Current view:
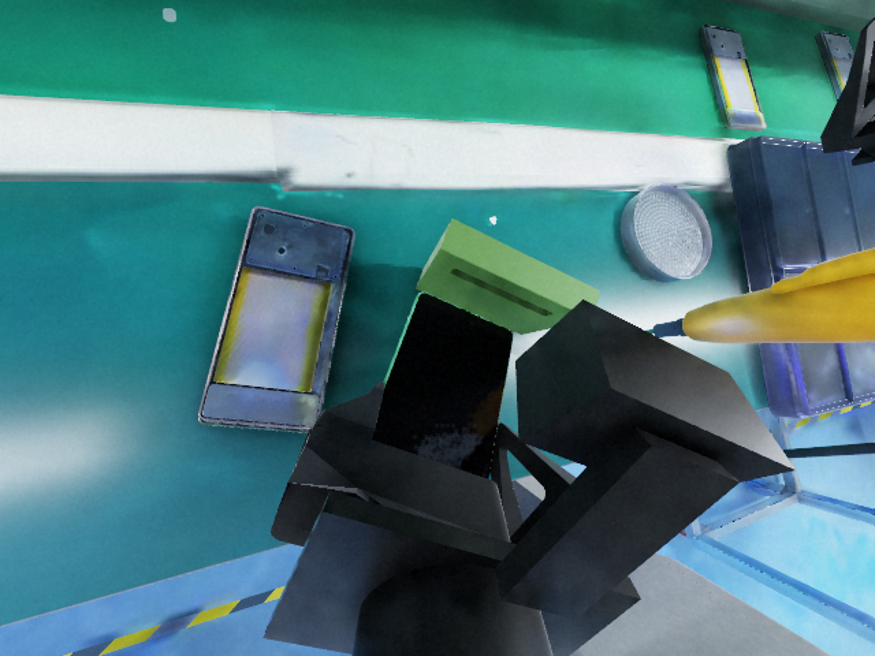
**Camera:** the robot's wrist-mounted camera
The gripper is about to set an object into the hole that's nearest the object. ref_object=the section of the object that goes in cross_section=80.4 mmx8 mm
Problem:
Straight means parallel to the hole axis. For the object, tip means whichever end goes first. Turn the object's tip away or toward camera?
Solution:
toward
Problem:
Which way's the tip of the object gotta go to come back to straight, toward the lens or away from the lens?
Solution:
Toward
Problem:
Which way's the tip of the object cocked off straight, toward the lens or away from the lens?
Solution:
Away
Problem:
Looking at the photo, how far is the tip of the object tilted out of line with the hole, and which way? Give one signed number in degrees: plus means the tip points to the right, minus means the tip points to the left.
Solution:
-4.5°
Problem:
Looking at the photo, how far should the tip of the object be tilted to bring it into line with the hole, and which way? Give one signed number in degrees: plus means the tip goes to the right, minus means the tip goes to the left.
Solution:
4.5°
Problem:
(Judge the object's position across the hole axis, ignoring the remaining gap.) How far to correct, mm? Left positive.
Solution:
-20.5 mm
